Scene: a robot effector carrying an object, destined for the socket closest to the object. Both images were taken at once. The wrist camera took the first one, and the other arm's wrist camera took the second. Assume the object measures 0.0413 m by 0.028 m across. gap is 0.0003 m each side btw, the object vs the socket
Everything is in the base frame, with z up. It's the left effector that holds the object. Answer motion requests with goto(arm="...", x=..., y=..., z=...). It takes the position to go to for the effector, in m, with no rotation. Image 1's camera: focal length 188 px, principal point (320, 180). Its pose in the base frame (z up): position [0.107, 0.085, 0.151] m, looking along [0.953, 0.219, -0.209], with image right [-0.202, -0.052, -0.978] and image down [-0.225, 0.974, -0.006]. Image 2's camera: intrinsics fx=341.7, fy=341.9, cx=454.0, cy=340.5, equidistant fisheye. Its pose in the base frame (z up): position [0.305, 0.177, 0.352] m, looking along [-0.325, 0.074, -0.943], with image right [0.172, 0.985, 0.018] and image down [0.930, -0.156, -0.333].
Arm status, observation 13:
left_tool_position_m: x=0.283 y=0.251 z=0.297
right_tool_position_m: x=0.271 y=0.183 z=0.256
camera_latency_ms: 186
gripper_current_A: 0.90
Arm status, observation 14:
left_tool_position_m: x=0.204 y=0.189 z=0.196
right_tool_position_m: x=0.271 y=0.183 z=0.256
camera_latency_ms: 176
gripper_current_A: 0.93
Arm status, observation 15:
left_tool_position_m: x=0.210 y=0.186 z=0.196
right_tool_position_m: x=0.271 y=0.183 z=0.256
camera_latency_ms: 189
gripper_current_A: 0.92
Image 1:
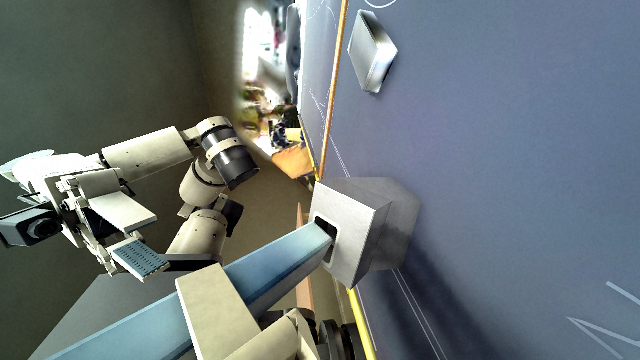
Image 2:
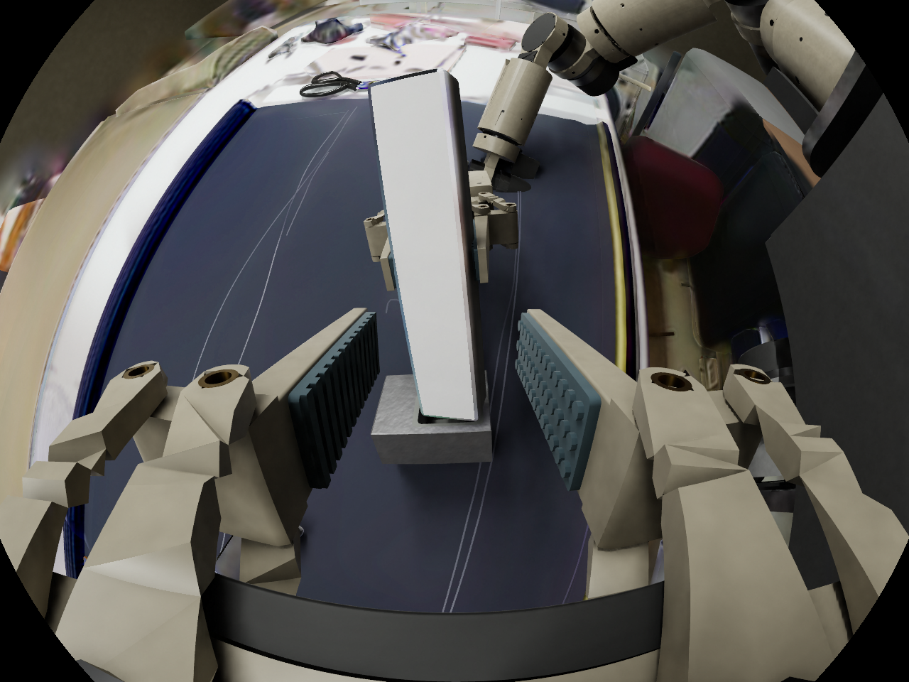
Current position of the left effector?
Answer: x=0.210 y=0.186 z=0.196

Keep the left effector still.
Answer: goto(arm="left", x=0.210, y=0.186, z=0.196)
